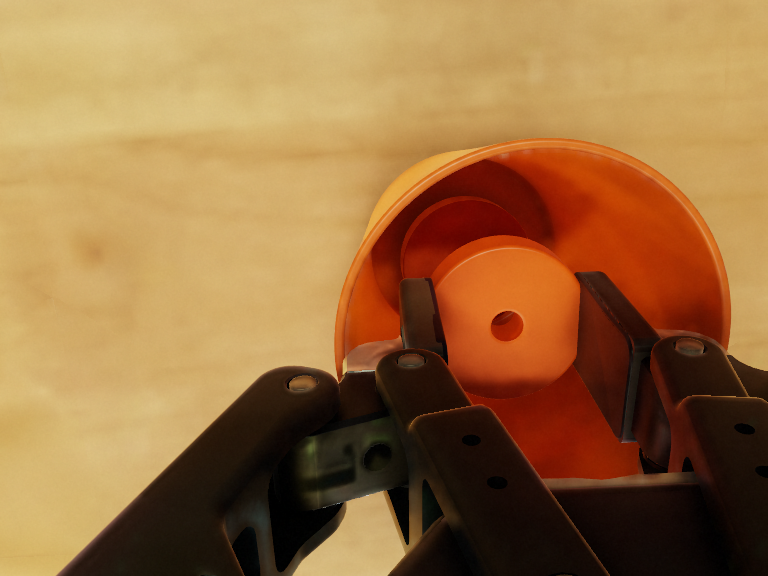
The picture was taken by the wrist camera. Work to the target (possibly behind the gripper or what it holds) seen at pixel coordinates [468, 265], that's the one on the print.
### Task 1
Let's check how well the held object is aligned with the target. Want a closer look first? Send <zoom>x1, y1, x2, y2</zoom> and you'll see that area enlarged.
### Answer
<zoom>360, 140, 680, 460</zoom>
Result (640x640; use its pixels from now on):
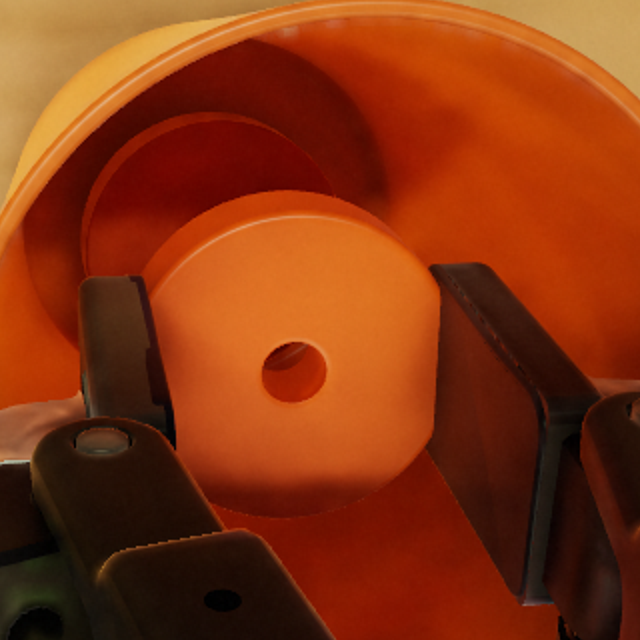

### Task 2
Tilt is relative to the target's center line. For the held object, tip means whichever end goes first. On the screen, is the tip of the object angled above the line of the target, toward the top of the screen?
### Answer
Yes

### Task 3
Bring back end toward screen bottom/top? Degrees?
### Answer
Toward screen top, 3°

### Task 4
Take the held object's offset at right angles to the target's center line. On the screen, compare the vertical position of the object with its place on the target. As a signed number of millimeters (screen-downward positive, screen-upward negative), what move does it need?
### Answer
-2 mm

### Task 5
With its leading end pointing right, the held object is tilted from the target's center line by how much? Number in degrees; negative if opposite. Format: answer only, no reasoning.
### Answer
2
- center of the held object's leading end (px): (276, 340)
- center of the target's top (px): (216, 251)
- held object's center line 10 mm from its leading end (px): (292, 371)
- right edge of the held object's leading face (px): (432, 339)
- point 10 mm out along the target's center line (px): (229, 269)
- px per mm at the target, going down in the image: 6.9
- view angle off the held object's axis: 23°
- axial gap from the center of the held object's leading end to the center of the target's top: 37 mm
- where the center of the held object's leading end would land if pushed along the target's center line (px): (220, 263)
